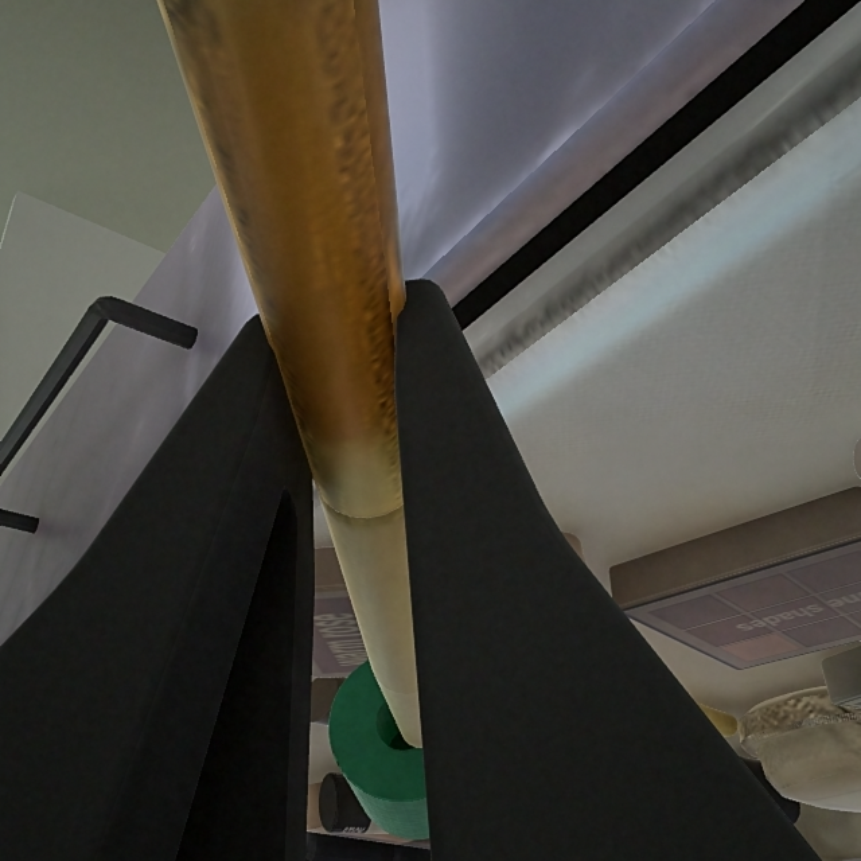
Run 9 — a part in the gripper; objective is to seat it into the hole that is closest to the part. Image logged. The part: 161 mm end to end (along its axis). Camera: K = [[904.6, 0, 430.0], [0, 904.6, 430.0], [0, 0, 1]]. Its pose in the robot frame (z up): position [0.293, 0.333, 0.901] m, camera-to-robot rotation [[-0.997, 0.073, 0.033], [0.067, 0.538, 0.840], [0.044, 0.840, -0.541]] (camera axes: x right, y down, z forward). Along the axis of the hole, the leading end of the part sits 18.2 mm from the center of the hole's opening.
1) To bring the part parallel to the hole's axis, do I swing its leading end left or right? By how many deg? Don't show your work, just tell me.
Left, 1°
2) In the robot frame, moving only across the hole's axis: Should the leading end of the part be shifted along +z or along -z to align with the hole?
-z
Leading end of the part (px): [421, 728]
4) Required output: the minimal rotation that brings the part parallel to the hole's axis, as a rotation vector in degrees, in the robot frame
[-3, 0, -1]
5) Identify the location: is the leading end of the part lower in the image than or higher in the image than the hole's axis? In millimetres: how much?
Lower, 6.1 mm
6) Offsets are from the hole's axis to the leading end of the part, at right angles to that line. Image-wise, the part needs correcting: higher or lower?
Higher
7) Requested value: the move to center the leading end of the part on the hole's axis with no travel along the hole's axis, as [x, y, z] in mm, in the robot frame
[4.5, -0.1, -6.3]
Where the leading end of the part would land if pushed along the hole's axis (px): [427, 754]
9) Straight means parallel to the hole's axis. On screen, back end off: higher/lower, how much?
Higher, 3°
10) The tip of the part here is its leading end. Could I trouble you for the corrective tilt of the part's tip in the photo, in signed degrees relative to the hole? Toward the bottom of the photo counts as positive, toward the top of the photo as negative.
-3°
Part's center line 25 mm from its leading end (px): [408, 675]
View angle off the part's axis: 18°
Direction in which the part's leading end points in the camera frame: [0.07, 0.59, 0.81]
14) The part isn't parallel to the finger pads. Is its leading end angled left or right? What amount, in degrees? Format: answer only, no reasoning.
Right, 1°
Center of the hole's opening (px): [402, 721]
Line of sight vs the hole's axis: 15°
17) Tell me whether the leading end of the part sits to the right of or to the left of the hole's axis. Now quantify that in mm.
Right, 4.8 mm
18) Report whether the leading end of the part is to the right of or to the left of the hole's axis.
Right
